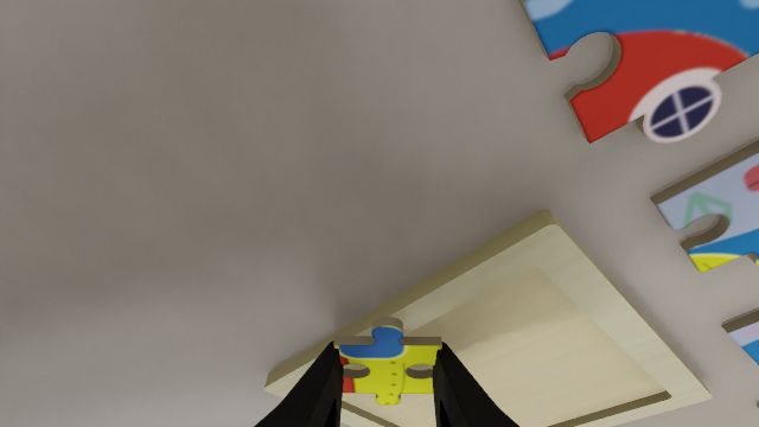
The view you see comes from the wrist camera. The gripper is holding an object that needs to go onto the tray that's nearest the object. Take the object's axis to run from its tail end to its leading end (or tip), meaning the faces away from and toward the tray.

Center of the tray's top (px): (484, 385)
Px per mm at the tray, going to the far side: 1.4
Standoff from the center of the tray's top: 4 mm
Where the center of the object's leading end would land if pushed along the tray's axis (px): (387, 350)

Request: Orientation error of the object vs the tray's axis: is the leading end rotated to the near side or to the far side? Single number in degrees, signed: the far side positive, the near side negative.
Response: -1.3

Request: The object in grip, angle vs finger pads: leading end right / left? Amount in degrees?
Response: Unclear from this view: probably between 25.0 degrees left and 7.0 degrees right. A closer look or another angle would help.

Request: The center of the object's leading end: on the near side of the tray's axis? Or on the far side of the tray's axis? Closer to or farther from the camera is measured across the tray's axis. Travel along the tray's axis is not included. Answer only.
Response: Near side

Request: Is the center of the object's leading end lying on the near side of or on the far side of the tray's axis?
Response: Near side

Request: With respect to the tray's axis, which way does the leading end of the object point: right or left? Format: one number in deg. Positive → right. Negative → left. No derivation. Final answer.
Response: 0.1

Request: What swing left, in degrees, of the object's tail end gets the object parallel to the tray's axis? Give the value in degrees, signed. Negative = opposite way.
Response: -0.1
